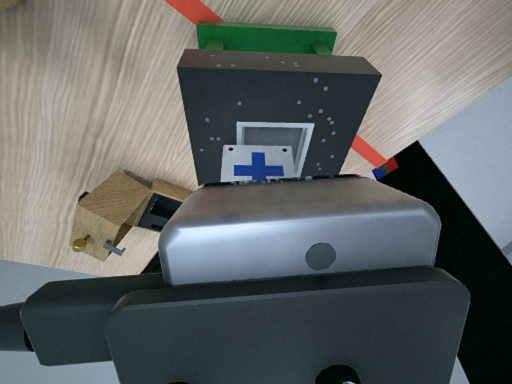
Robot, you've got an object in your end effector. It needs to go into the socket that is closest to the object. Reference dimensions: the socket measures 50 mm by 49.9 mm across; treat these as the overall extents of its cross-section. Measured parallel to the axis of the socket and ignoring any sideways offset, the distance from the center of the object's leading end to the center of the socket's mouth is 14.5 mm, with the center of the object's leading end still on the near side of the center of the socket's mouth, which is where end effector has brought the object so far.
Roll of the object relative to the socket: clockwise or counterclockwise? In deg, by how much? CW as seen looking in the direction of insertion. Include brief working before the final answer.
Across its leading end, its midline runs from (225, 165) to (286, 166)
Matched to the socket, that would run from (225, 165) to (286, 167)
So it's rolled about 1° counterclockwise
=> counterclockwise, 1°

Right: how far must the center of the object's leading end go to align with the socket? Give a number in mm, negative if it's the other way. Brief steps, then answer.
Leading end at (256, 166), socket at (271, 153)
Gap along the axis ≈ 14.5 mm
Pushed straight in, it lands at (255, 154)
Its miss has a component of 16.7 px left
Scale that way ≈ 1.21 px/mm
Offset = 16.7 / 1.21 = 13.8 mm
=> 13.8

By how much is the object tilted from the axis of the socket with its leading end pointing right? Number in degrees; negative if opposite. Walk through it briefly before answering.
Leading end at (256, 166)
10 mm back along its center line: (256, 176)
If it were straight, that would be at (256, 175)
The difference has a component of 0.6 px left
At about 1.32 px/mm, that's 0.6 / 1.32 = 0.5 mm
Its rear end leans asin(0.5 / 10) = 3° that way, so its leading end points right
=> 3

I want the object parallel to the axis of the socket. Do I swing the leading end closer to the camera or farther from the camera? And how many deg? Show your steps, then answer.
If it were straight, the object would be seen about 42° from end-on
It's seen about 50° from end-on
Its rear end leans 50 - 42 = 8° farther from the camera, so its leading end points closer to the camera
=> farther, 8°

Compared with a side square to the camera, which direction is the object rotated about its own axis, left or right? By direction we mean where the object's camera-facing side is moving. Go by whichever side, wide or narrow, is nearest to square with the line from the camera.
right

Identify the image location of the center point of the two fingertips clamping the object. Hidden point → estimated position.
(257, 188)

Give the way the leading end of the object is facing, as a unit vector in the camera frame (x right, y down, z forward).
[-0.02, -0.83, 0.56]

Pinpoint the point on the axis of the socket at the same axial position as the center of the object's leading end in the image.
(273, 165)
